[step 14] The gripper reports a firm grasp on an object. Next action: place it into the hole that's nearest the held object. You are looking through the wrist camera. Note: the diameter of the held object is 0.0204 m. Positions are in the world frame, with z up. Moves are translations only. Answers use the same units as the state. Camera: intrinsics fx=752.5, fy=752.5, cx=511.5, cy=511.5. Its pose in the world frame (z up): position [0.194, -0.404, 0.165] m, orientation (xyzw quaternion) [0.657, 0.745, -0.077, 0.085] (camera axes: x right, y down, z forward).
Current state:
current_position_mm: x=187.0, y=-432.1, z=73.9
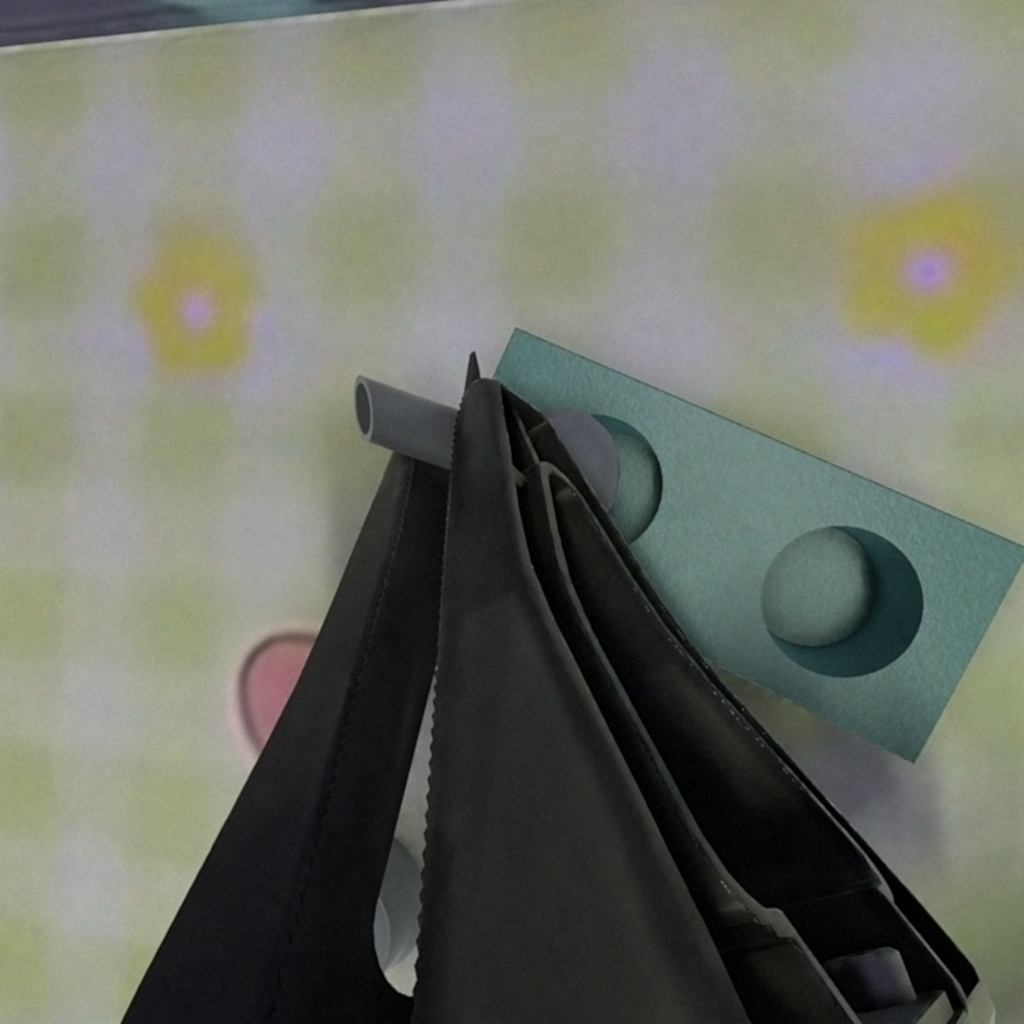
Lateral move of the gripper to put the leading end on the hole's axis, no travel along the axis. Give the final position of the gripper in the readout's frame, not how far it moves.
x=187.7, y=-428.1, z=73.9
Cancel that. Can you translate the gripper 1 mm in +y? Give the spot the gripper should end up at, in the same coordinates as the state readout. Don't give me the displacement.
x=187.0, y=-431.1, z=73.9
